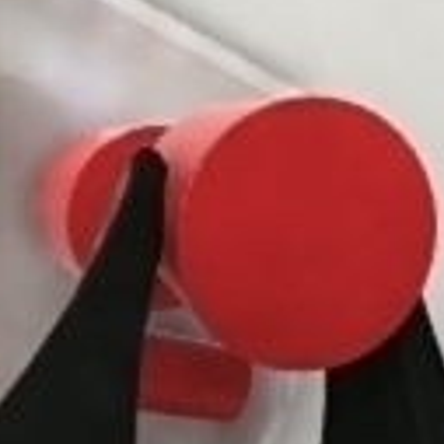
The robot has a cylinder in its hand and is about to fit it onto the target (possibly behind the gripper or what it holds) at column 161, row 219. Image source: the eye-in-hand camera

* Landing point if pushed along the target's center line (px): (203,201)
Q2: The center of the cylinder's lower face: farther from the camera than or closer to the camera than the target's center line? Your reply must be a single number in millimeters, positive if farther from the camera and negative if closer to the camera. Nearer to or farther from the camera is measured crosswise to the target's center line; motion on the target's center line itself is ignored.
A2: 9.5
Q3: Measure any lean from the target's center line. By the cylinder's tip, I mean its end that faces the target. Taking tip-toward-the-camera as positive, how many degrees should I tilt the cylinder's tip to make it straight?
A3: 7.8 degrees
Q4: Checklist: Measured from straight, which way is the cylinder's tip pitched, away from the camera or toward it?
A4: The tip is pitched 7.8° away from the camera.
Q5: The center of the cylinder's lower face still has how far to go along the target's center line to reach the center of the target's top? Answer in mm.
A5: Unclear from this far: probably 5 to 24 mm. A closer look would settle it.
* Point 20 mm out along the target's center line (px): (190,227)
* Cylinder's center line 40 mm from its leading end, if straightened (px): (326,222)
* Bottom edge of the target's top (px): (142,311)
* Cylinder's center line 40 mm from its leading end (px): (296,231)
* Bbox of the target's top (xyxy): [67, 125, 246, 312]
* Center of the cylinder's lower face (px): (235,207)
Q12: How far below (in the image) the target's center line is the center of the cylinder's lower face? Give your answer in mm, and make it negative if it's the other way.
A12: -6.5
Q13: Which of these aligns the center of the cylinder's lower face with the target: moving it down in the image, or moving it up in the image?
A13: Down
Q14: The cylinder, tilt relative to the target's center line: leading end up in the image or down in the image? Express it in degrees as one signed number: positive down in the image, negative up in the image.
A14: -3.7
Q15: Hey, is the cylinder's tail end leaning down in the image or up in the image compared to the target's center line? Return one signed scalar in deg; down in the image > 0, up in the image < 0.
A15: 3.7
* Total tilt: 8.6 deg
